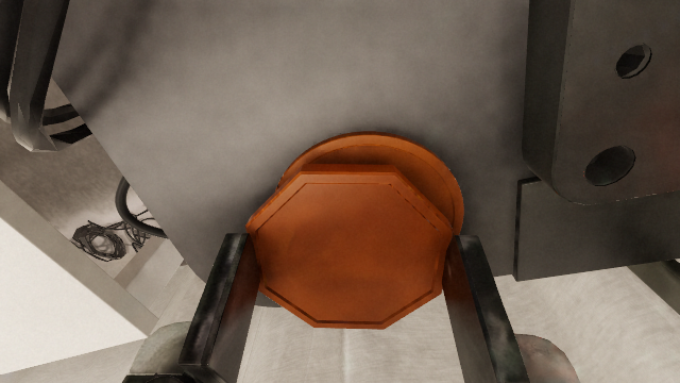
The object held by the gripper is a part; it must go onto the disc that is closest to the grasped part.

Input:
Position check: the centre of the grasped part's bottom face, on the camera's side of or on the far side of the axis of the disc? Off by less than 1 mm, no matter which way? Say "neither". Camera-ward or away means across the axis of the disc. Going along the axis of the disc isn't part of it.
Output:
Far side

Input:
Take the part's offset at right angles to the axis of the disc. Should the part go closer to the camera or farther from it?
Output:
Closer

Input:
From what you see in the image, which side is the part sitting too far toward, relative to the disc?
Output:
The left

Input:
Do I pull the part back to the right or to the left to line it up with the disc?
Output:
right

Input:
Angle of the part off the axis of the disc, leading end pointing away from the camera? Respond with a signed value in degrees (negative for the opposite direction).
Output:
4.9

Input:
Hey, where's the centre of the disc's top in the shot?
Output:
[366, 225]

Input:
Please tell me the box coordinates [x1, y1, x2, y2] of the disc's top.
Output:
[270, 135, 463, 288]

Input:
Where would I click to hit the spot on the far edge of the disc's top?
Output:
[366, 289]

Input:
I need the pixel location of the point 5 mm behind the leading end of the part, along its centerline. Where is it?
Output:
[348, 258]

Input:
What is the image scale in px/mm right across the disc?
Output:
2.9

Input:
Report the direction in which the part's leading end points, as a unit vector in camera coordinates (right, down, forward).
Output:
[0.03, -0.45, 0.89]

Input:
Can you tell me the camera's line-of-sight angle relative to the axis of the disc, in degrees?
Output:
38.1

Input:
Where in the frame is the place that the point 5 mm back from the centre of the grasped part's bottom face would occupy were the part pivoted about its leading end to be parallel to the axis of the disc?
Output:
[348, 259]

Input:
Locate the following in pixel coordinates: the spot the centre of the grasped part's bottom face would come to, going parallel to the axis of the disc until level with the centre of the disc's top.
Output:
[348, 238]

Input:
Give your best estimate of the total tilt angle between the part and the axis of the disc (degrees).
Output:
4.9
